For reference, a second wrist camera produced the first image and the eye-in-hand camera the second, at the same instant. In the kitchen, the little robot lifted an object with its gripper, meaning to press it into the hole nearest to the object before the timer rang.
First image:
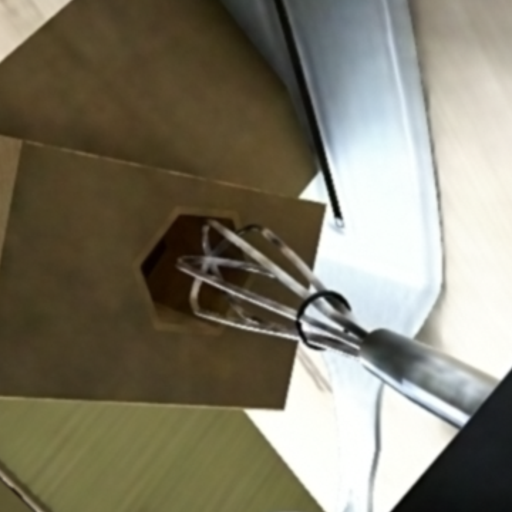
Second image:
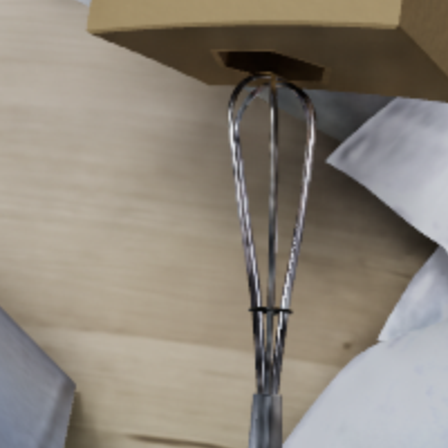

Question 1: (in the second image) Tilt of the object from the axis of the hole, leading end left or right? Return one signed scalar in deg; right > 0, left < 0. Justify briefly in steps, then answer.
Leading end at (272, 72)
50 mm back along its center line: (269, 317)
If it were straight, that would be at (233, 313)
The difference has a component of 35.0 px right
At about 5.16 px/mm, that's 35.0 / 5.16 = 6.8 mm
Its tail end leans asin(6.8 / 50) = 8° that way, so its leading end points left
Final answer: -8
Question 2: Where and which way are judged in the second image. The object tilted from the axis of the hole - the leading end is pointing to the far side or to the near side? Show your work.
If it were straight, the object would be seen about 76° from end-on
It's seen about 69° from end-on
Its tail end leans 76 - 69 = 7° to the near side, so its leading end points to the far side
Final answer: Far side
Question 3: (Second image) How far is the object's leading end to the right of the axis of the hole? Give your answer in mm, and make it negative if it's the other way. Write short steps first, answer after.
Leading end at (272, 72), hole at (272, 66)
Gap along the axis ≈ 0.6 mm
Pushed straight in, it lands at (273, 70)
Its miss has a component of 1.4 px right
Scale that way ≈ 5.23 px/mm
Offset = 1.4 / 5.23 = 0.3 mm
Final answer: 0.3
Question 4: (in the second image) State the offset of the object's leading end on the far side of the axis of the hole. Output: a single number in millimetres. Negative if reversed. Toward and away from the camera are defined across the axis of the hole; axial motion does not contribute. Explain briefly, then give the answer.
The second image: leading end at (272, 72), hole at (272, 66)
The first image: leading end at (207, 259), hole at (197, 271)
Let g be the gap along the axis, d the offset away from the second image's camera, and s the offset to the right in the second image
s ≈ 0.3 mm
In the second image it looks 1.3 mm out along the axis: 0.97 g + 0.25 d = 1.3
In the first image it looks -2.7 mm across the axis (down is positive): -0.93 d - 0.36 s = -2.7
Solving: g = 0.6 mm, d = 2.8 mm
Final answer: 2.8
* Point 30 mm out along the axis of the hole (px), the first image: (293, 305)
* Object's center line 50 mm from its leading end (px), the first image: (329, 324)
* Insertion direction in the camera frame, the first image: [-0.62, -0.18, 0.76]
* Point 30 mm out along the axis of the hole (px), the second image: (249, 211)
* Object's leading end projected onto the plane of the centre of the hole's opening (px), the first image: (206, 259)
